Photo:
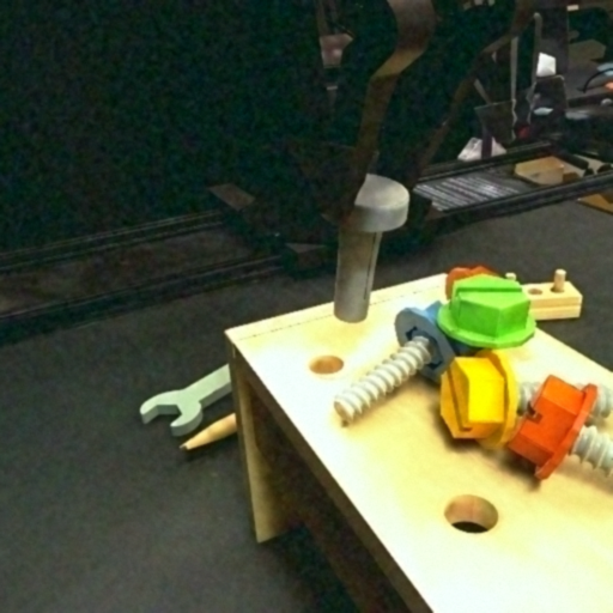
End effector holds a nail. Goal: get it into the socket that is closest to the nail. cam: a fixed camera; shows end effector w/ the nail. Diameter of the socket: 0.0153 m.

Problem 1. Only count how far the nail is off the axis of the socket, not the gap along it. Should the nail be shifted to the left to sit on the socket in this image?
Yes
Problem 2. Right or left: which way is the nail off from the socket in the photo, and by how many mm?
Right, 11.0 mm
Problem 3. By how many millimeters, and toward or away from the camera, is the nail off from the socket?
1.5 mm away from the camera.
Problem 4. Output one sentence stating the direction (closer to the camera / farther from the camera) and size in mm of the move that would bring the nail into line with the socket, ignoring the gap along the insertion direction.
Move it 1.5 mm closer to the camera.
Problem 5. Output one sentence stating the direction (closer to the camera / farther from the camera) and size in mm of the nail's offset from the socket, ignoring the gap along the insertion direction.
The nail is 1.5 mm farther from the camera.
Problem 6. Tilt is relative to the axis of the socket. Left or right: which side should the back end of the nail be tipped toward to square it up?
Left
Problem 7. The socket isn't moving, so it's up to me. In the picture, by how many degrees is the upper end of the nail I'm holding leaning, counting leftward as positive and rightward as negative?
-7°
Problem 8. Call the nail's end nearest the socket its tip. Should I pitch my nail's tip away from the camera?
No.
